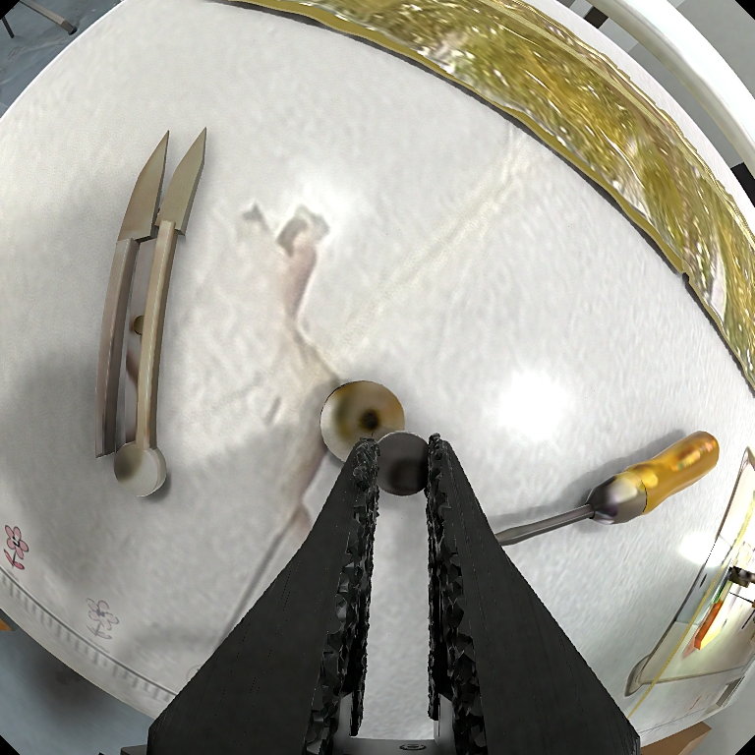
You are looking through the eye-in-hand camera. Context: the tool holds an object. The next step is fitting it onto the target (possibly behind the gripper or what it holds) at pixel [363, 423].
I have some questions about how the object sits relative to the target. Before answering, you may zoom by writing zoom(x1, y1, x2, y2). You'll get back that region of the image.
zoom(220, 280, 500, 560)
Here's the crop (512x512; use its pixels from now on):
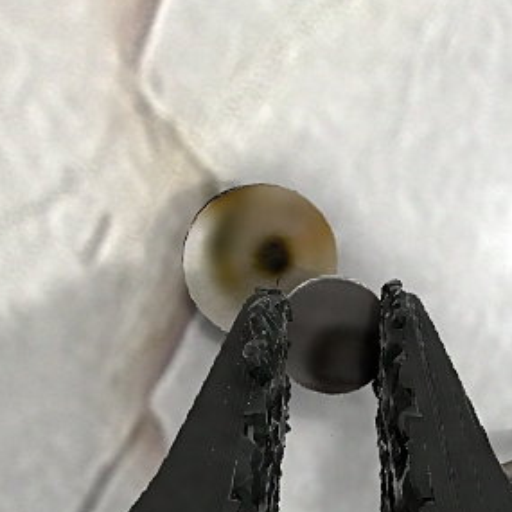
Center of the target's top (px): x=262, y=262
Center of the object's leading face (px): x=332, y=332
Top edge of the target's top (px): x=262, y=182
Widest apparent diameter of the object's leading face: 116 px
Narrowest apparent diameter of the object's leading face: 112 px
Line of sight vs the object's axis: 11°
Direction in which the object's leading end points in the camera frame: [0.07, 0.04, 1.00]
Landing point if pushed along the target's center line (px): x=324, y=324
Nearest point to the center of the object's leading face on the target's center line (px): x=267, y=266

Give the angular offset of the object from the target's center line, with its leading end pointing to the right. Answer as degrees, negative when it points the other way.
14

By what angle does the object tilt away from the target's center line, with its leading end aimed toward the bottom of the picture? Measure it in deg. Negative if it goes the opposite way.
1

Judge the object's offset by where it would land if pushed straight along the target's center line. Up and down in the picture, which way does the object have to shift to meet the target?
Up

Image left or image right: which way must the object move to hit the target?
Image left
